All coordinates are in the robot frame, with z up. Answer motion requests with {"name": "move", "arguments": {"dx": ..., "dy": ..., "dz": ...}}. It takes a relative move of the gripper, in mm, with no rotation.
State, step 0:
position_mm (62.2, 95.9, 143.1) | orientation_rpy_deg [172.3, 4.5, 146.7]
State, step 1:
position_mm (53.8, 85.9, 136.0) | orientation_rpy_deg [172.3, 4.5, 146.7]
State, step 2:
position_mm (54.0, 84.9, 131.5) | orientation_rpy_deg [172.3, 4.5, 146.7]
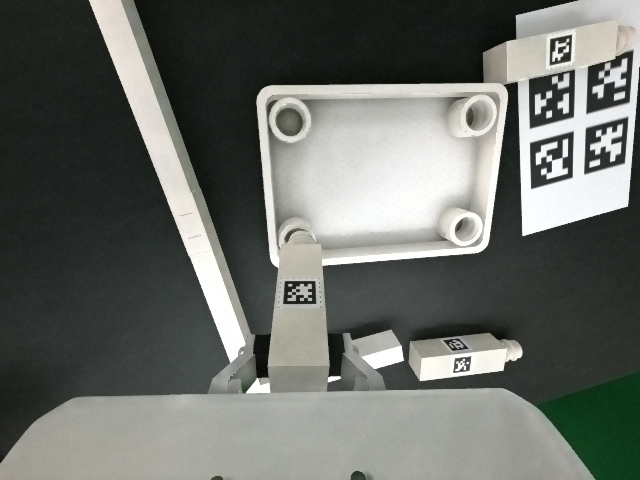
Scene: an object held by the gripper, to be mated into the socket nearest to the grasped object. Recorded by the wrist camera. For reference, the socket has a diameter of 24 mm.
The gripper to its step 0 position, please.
{"name": "move", "arguments": {"dx": 8.2, "dy": 11.0, "dz": 11.6}}
